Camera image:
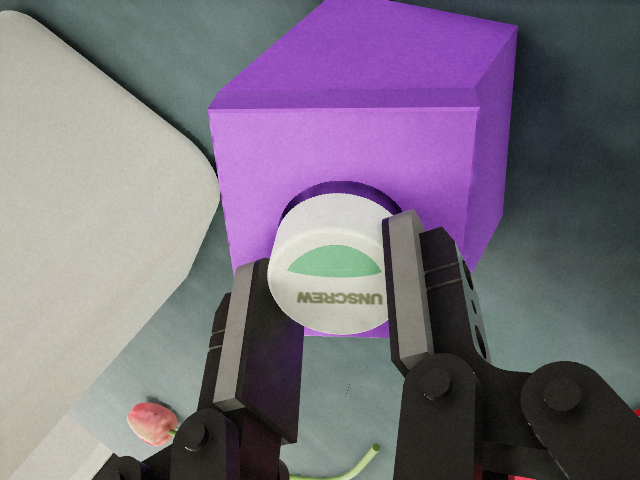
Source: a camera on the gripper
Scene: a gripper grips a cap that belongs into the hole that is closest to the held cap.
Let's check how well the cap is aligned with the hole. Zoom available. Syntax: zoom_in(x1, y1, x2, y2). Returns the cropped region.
zoom_in(240, 70, 490, 320)
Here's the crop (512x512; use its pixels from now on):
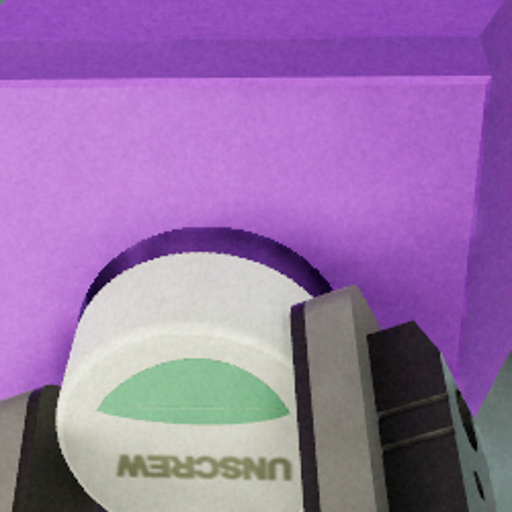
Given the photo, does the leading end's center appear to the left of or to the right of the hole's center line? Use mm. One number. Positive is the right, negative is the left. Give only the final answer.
-0.3
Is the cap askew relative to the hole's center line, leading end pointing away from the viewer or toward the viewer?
toward
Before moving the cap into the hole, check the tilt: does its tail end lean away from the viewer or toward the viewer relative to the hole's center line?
away
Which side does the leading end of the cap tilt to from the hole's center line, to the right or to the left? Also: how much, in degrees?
1° right
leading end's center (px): [207, 366]
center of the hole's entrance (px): [211, 346]
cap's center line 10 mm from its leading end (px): [199, 420]
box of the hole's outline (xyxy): [77, 226, 349, 452]
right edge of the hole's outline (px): [347, 360]
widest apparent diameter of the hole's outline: 273 px
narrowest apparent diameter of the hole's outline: 224 px
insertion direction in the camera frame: [0.09, -0.56, 0.82]
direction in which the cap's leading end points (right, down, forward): [0.12, -0.59, 0.80]
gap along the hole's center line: 4.0 mm
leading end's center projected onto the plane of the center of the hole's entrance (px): [209, 347]
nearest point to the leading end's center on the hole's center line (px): [209, 365]
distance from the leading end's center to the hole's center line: 0.3 mm
